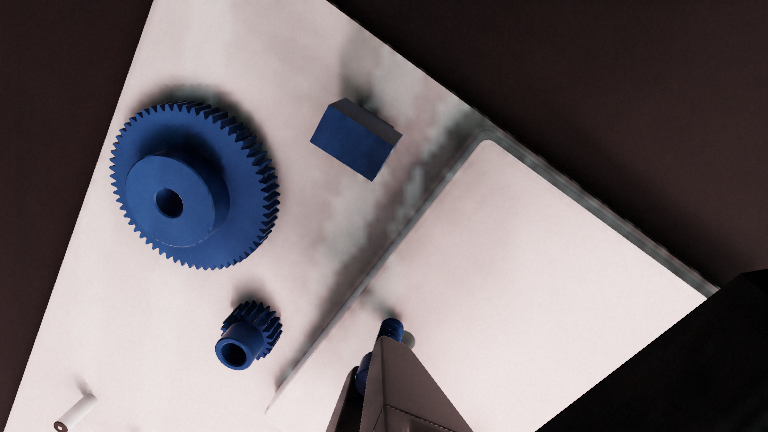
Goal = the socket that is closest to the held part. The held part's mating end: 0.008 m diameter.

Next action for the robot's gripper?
Move the held part 4.7 mm right and 6.6 mm farther from the camera. Then guide it straight in.
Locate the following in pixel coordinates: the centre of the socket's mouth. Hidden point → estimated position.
[402, 340]
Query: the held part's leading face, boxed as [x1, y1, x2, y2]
[381, 317, 403, 336]
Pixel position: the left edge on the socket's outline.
[390, 337]
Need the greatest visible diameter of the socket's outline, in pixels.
25 px
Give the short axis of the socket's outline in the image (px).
20 px
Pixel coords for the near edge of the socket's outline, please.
[405, 330]
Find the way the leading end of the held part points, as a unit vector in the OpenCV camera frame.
[0.19, -0.37, 0.91]
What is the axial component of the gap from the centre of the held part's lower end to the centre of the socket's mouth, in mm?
2.8 mm
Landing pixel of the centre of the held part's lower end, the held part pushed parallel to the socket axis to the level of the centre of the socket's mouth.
[393, 322]
